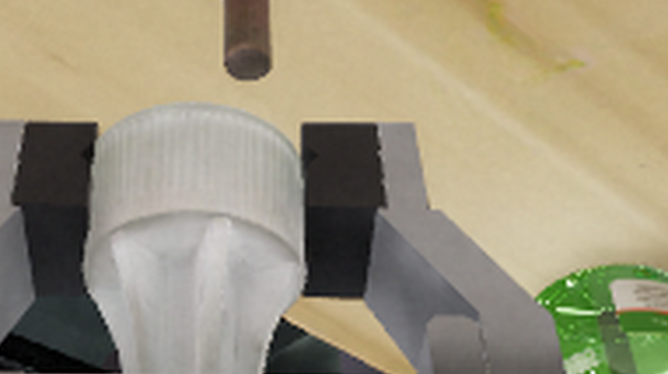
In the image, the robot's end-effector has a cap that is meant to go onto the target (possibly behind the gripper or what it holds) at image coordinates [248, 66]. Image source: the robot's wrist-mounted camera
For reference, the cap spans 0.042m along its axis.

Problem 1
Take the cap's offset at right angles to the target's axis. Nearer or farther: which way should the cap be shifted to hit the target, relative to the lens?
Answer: Nearer
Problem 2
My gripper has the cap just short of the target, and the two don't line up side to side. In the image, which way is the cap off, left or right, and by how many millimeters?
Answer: Left, 7 mm
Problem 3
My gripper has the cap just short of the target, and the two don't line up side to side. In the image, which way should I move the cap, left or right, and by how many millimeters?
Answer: Right, 7 mm
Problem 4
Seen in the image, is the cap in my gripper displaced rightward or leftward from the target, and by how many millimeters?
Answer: Leftward, 7 mm
